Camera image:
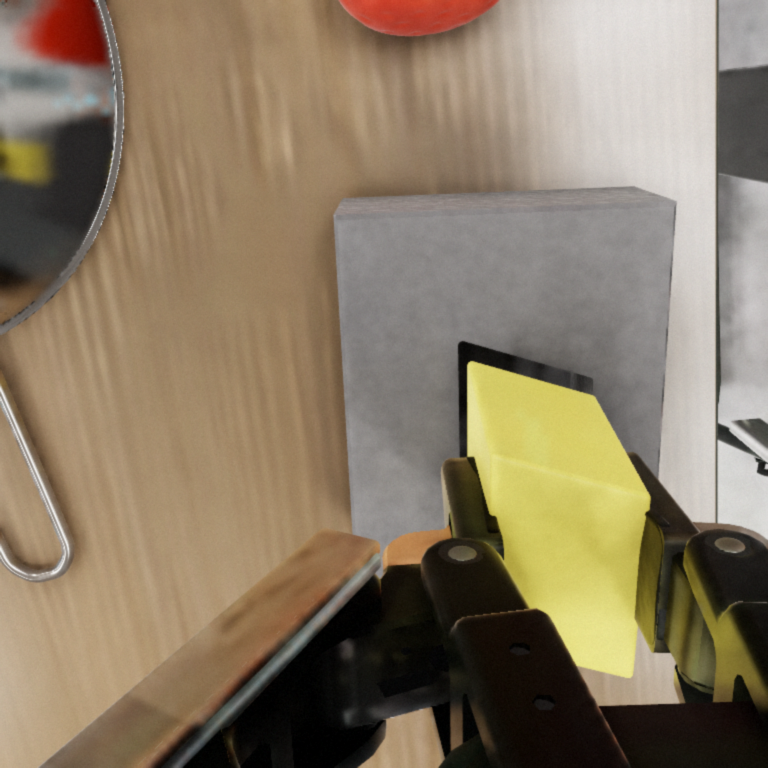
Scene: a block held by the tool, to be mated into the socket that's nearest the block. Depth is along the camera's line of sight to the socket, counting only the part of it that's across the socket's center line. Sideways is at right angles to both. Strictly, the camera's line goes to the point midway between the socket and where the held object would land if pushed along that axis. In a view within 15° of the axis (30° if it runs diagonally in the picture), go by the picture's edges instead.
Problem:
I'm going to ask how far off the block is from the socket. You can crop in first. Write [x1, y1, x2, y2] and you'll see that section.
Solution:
[300, 260, 710, 670]
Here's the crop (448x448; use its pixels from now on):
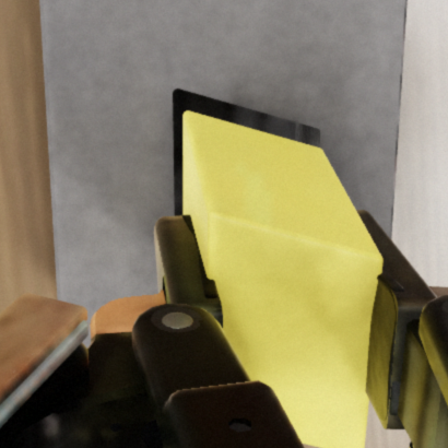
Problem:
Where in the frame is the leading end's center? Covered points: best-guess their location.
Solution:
[250, 219]
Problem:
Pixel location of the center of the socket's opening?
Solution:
[245, 204]
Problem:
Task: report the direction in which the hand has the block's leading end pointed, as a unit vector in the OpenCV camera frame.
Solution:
[0.00, -0.40, 0.91]
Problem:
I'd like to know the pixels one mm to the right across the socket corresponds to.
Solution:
4.9
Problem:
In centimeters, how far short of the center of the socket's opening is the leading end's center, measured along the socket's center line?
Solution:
0.8 cm
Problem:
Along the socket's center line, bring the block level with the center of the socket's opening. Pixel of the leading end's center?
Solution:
[244, 203]
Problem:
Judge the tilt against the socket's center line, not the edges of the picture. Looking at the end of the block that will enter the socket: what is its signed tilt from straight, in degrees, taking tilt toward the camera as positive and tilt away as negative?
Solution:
5°
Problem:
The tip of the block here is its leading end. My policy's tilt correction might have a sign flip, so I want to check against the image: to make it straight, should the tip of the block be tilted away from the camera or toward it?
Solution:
The tip should be tilted away from the camera.
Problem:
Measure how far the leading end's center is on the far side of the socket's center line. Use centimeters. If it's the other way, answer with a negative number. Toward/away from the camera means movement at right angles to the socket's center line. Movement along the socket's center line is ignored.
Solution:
0.0
